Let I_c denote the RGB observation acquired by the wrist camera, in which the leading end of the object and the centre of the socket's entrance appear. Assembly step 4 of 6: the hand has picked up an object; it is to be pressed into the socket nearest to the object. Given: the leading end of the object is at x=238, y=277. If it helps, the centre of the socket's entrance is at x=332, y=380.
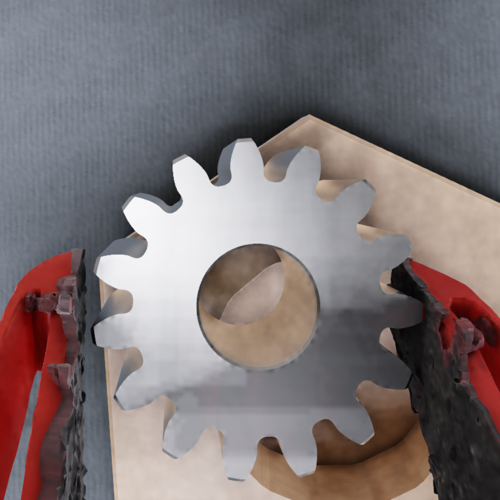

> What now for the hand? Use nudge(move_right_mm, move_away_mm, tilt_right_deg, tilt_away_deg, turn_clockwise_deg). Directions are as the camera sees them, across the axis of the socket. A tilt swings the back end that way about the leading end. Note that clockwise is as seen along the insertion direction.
nudge(12.4, 20.3, -7, 3, 0)

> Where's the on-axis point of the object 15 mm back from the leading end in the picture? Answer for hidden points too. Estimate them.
x=248, y=292

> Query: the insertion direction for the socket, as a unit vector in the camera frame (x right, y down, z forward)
[0.11, 0.04, 0.99]

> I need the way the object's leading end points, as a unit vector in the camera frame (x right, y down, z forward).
[-0.01, 0.11, 0.99]

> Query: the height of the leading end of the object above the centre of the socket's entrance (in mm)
6

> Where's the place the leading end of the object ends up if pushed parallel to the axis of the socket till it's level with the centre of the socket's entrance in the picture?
x=239, y=270

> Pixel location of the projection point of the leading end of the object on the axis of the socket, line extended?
x=336, y=392

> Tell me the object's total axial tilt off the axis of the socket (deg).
8
